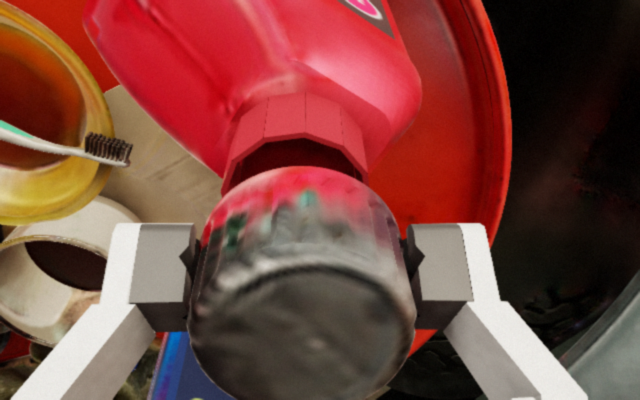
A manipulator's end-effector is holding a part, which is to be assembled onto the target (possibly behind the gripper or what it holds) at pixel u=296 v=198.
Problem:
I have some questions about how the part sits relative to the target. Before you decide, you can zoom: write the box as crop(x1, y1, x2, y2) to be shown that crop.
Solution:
crop(130, 40, 480, 390)
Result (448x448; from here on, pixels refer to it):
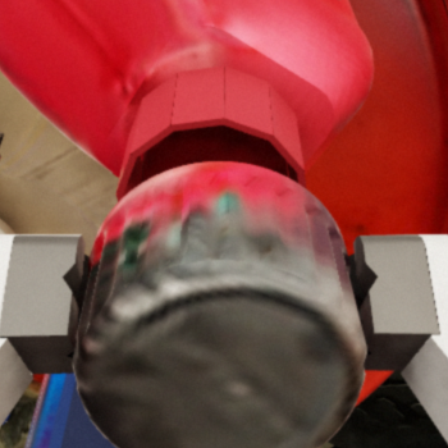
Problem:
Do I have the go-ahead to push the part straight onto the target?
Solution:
No. Tilt the part's rear end 7° away from the viewer, pivoting on its leading end. Shift the part 1.5 mm to the left and 0.7 mm away from the viewer. Then guide it straight on.
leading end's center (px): (219, 278)
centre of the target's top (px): (213, 203)
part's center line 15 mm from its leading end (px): (220, 333)
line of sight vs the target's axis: 36°
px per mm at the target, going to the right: 5.0
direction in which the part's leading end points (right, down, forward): [-0.04, -0.48, 0.88]
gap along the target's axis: 23.1 mm
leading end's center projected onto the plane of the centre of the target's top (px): (220, 200)
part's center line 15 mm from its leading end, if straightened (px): (218, 342)
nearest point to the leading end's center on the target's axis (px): (211, 280)
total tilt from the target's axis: 7°
